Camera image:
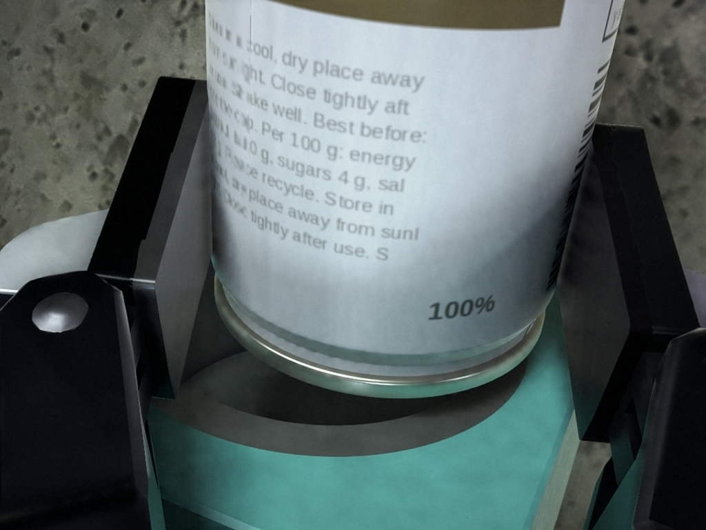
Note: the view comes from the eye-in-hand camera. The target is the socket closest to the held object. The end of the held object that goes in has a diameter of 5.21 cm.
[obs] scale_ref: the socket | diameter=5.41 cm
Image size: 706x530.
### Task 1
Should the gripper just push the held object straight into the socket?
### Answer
No. Tilt the held object's tail end 3.6° away from the camera, pivoting on its leading end. Move the held object 8.7 mm left and 1.0 mm away from the camera. Then push it straight in.
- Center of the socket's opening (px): (322,317)
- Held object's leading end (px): (379,292)
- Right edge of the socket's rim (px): (489,332)
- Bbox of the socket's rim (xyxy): [151, 242, 489, 425]
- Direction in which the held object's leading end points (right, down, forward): [-0.07, 0.85, 0.52]
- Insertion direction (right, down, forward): [-0.08, 0.88, 0.47]
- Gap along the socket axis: 6.2 mm
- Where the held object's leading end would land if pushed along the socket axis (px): (375,325)
